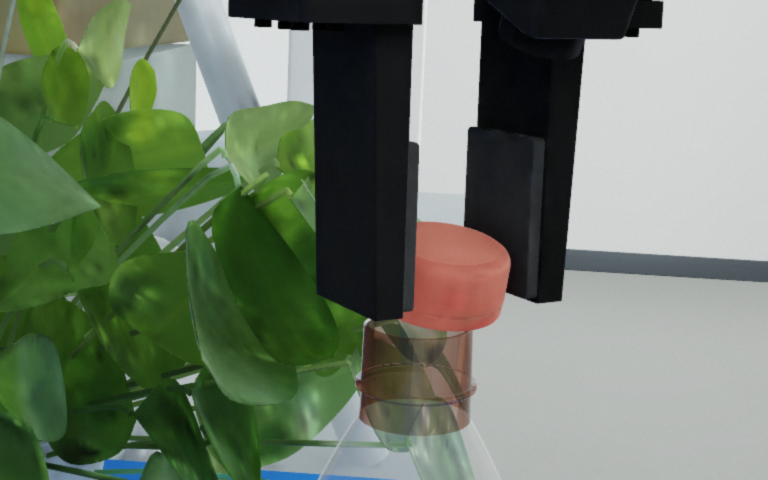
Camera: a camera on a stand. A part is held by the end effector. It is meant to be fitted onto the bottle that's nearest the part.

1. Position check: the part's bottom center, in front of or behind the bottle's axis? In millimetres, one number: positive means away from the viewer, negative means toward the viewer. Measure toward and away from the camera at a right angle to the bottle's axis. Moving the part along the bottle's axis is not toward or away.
-2.8
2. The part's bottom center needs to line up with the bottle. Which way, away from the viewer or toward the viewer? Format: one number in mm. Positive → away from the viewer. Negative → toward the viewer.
2.8
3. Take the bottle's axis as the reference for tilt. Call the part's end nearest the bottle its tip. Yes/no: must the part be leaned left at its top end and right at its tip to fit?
yes
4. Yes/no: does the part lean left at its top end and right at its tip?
no
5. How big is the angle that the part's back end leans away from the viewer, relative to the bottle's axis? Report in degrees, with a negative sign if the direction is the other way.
-10
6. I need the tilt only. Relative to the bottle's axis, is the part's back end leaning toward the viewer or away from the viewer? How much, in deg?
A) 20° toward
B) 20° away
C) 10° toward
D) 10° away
C
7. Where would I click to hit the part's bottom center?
(436, 303)
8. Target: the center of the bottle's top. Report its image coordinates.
(418, 325)
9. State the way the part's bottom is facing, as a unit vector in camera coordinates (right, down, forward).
[-0.13, 0.92, 0.37]
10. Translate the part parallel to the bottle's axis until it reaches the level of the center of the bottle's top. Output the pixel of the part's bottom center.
(435, 329)
